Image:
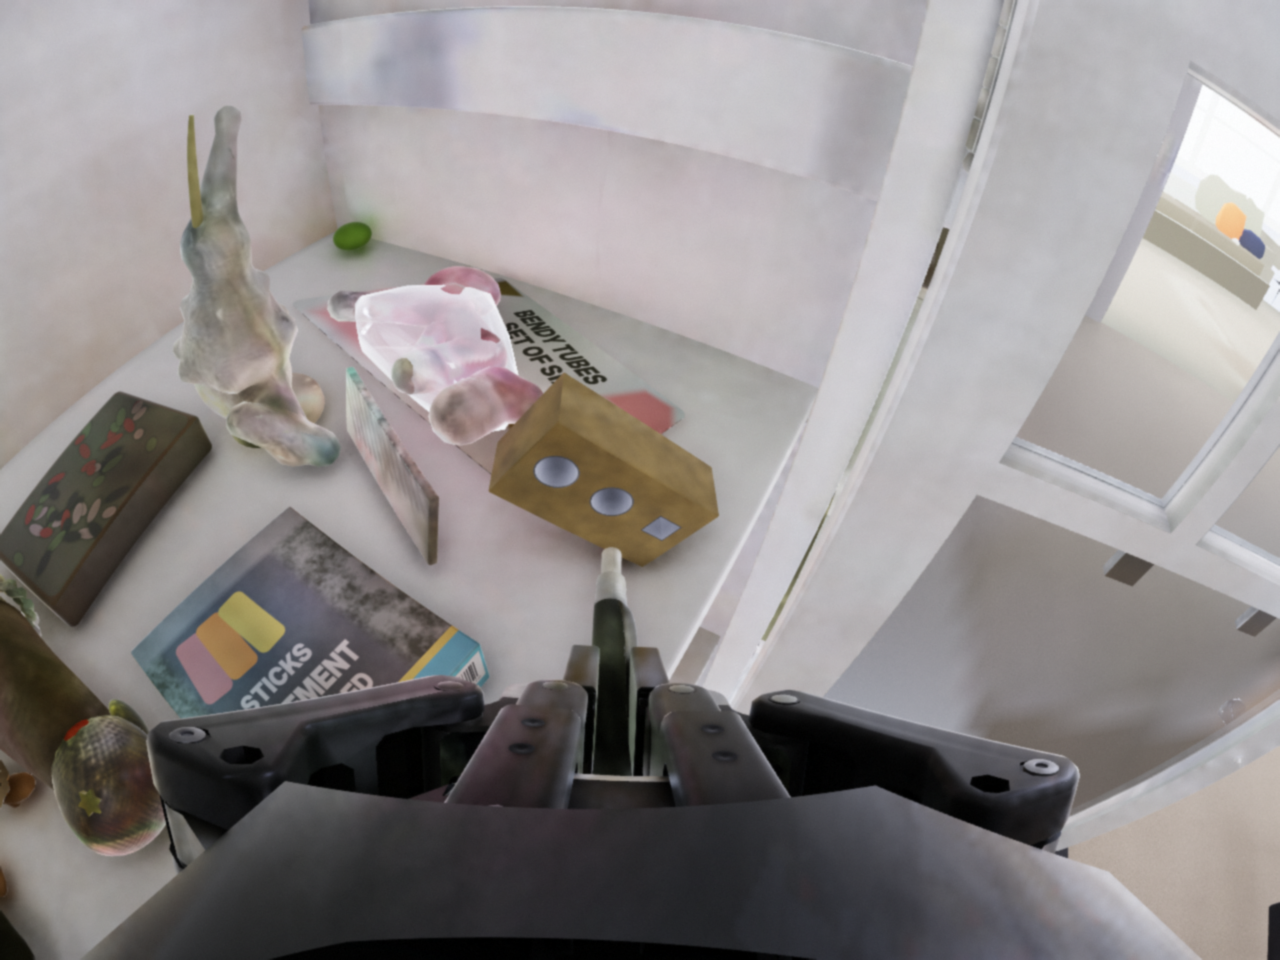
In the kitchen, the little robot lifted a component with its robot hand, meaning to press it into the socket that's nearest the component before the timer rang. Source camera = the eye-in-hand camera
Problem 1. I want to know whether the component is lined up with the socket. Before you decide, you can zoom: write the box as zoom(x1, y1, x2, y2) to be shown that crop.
zoom(510, 460, 710, 660)
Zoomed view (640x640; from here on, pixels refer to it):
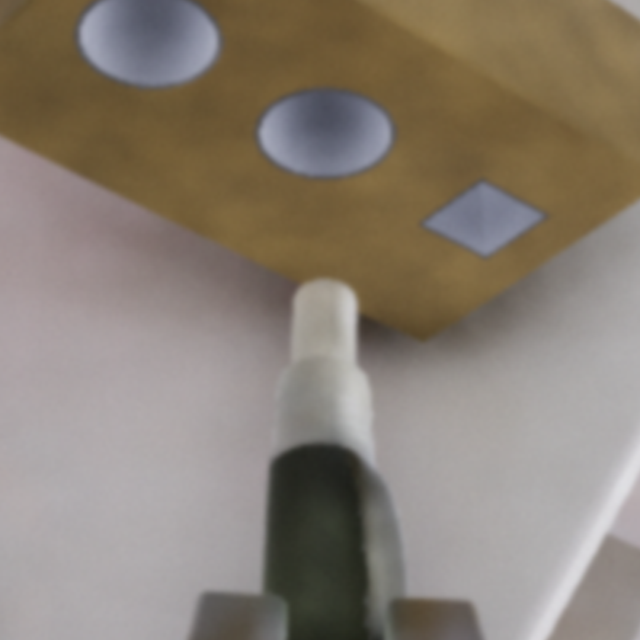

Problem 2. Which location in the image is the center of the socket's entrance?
(325, 134)

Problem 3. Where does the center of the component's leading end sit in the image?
(325, 298)

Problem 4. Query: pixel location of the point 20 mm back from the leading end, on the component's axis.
(324, 457)

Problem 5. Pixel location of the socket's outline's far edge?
(325, 176)

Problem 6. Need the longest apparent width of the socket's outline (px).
130

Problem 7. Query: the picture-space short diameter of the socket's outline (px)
85

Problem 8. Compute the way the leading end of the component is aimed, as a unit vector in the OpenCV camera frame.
[-0.03, -0.64, 0.77]

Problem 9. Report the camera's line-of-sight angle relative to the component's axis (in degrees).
47

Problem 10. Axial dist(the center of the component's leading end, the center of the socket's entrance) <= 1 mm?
No

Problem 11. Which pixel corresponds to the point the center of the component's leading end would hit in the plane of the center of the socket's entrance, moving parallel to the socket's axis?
(325, 136)

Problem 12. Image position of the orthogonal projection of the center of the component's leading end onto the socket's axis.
(325, 296)

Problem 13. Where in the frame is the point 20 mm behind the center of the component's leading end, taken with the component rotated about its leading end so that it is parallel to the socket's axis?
(325, 474)

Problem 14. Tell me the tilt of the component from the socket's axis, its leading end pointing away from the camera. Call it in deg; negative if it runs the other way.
+8

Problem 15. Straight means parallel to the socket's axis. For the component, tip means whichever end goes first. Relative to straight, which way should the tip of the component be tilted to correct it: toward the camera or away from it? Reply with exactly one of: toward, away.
toward
